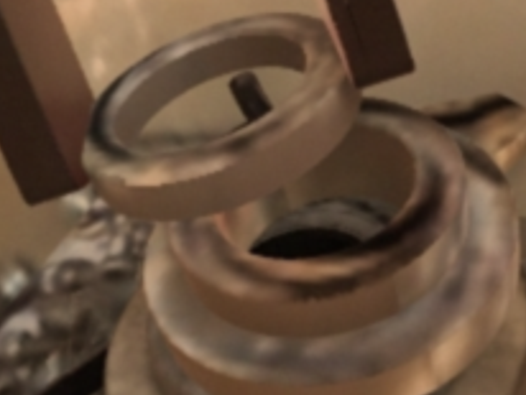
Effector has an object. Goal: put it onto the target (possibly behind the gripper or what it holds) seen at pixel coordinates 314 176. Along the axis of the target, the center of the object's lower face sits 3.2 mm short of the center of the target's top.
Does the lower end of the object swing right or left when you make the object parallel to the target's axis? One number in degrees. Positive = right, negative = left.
-4.0
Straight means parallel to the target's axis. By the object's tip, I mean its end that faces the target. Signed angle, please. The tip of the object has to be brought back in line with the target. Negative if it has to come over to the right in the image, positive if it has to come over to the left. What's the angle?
4.0°
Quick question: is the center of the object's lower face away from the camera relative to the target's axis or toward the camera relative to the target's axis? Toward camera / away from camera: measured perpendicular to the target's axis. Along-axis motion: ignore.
away
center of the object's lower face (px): (222, 122)
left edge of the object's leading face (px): (93, 173)
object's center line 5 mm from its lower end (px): (208, 90)
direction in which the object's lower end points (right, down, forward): [0.38, 0.72, 0.58]
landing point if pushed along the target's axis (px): (230, 143)
